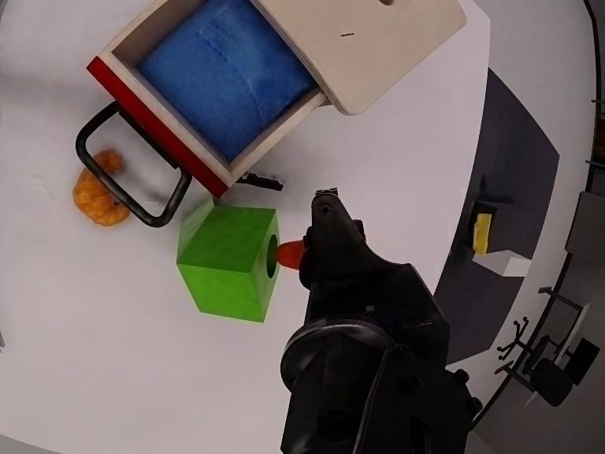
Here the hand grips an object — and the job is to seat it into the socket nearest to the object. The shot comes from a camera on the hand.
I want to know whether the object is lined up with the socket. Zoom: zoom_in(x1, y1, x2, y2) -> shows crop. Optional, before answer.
zoom_in(220, 210, 330, 320)
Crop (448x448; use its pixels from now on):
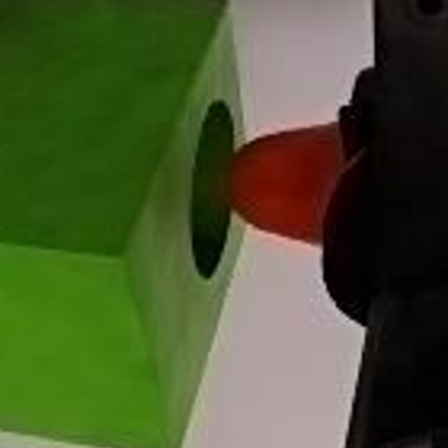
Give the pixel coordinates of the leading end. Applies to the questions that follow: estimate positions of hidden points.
(222, 179)
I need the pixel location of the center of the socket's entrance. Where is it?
(213, 189)
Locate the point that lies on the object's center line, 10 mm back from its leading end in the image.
(283, 183)
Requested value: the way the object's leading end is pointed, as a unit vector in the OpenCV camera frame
[-0.99, -0.06, 0.12]
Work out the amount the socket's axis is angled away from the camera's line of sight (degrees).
76
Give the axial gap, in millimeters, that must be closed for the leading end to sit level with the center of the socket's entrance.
4.4 mm
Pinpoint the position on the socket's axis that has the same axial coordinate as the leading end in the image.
(238, 191)
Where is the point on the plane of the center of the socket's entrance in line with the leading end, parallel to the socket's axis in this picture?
(196, 176)
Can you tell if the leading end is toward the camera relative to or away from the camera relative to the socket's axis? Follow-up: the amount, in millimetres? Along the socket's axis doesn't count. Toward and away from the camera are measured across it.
Can't tell exactly from this view: somewhere between 20.0 mm toward and 10.0 mm toward. I'd look again from closer, or from another side.
